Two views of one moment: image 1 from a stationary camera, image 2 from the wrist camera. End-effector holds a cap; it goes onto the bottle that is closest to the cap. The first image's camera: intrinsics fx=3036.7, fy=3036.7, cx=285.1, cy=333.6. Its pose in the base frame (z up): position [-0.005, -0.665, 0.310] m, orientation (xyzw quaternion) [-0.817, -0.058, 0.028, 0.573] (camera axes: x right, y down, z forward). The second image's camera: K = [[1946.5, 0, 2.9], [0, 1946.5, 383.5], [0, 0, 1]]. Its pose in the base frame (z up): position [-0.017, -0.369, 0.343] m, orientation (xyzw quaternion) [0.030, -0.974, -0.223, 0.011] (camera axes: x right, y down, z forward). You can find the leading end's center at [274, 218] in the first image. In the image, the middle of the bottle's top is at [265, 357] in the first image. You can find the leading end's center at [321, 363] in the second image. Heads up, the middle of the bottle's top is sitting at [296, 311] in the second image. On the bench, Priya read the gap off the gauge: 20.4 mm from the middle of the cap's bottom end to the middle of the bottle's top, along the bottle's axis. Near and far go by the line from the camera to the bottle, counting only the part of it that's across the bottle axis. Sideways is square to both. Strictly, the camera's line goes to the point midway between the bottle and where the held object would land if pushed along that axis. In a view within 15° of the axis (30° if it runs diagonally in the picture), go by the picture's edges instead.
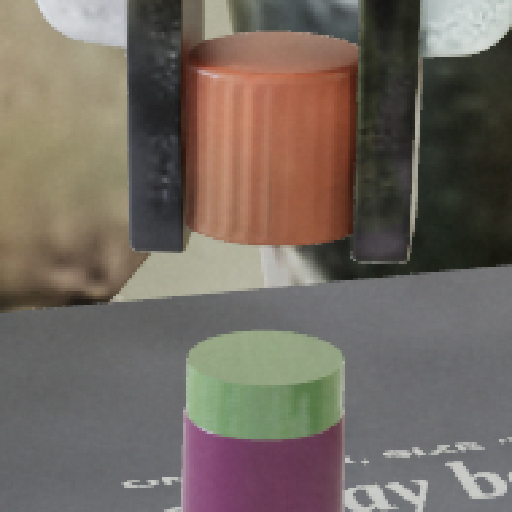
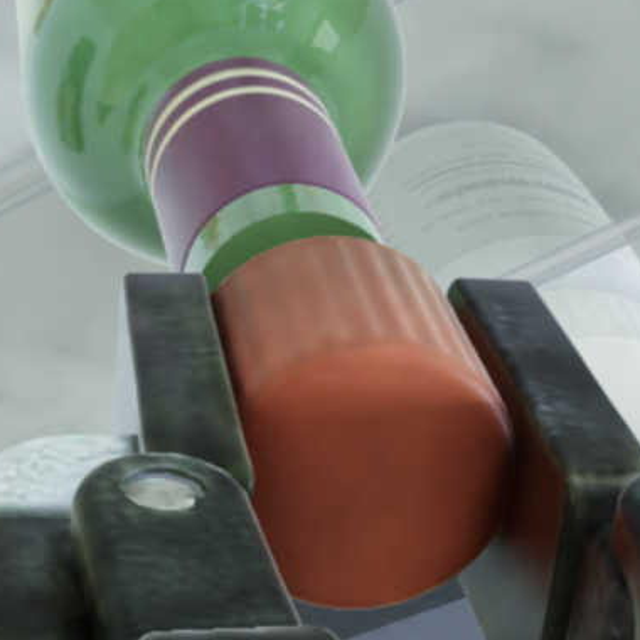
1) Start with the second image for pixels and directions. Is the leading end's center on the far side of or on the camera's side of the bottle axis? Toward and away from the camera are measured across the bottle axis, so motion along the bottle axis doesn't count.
Camera's side

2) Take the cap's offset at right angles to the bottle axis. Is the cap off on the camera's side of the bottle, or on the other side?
the camera's side

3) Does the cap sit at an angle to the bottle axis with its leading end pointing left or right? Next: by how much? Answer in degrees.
0°

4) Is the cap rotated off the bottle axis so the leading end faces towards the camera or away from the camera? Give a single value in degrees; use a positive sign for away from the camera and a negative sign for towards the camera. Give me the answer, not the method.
0
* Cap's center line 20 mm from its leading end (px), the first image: [277, 66]
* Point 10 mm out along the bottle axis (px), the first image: [267, 285]
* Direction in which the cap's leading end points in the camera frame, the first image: [-0.02, 0.94, 0.34]
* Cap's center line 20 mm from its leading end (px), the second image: [362, 475]
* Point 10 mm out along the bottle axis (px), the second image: [312, 355]
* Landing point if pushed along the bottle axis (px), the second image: [288, 272]
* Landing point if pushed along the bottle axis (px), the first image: [271, 368]
